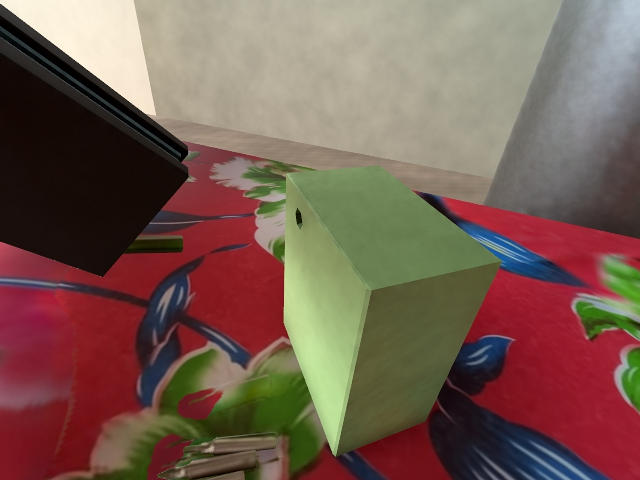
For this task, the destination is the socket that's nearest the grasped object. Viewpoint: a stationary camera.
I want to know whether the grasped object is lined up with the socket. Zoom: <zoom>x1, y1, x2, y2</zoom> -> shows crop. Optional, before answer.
<zoom>110, 120, 400, 410</zoom>
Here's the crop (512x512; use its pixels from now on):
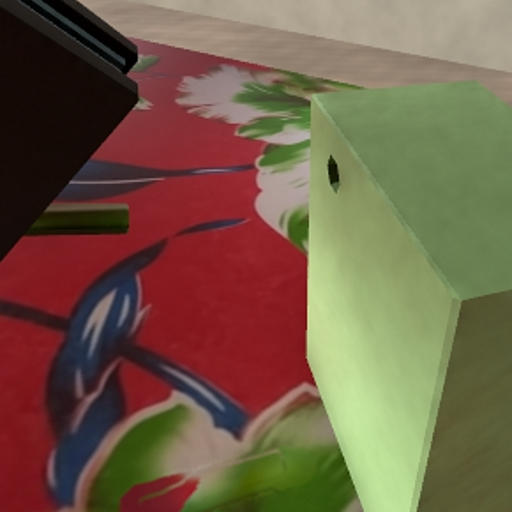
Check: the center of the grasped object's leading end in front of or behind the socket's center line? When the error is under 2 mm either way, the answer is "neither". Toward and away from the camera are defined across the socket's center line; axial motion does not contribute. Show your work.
Leading end at (128, 218), socket at (333, 174)
Gap along the axis ≈ 30.4 mm
Pushed straight in, it lands at (333, 189)
Its miss has a component of 2.4 px away from the viewer
Scale that way ≈ 1.79 px/mm
Offset = 2.4 / 1.79 = 1.3 mm
Final answer: neither
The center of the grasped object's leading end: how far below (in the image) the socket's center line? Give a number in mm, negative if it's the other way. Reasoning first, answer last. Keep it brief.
Leading end at (128, 218), socket at (333, 174)
Gap along the axis ≈ 30.4 mm
Pushed straight in, it lands at (333, 189)
Its miss has a component of 15.4 px toward the bottom of the picture
Scale that way ≈ 6.37 px/mm
Offset = 15.4 / 6.37 = 2.4 mm
Final answer: 2.4
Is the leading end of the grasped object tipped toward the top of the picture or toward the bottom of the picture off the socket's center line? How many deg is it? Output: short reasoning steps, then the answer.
Leading end at (128, 218)
10 mm back along its center line: (48, 219)
If it were straight, that would be at (50, 229)
The difference has a component of 10.3 px toward the top of the picture
At about 7.41 px/mm, that's 10.3 / 7.41 = 1.4 mm
Its back end leans asin(1.4 / 10) = 8° that way, so its leading end points toward the bottom of the picture
Final answer: 8 degrees down
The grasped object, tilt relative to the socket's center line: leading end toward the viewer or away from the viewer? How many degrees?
5 degrees away
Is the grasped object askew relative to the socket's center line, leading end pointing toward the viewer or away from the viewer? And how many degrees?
5 degrees away
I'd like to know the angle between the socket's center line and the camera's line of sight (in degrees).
74
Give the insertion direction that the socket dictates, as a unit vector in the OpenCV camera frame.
[0.93, -0.15, 0.33]
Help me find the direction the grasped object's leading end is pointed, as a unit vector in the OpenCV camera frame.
[0.91, -0.01, 0.41]
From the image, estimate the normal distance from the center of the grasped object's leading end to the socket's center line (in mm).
2.8
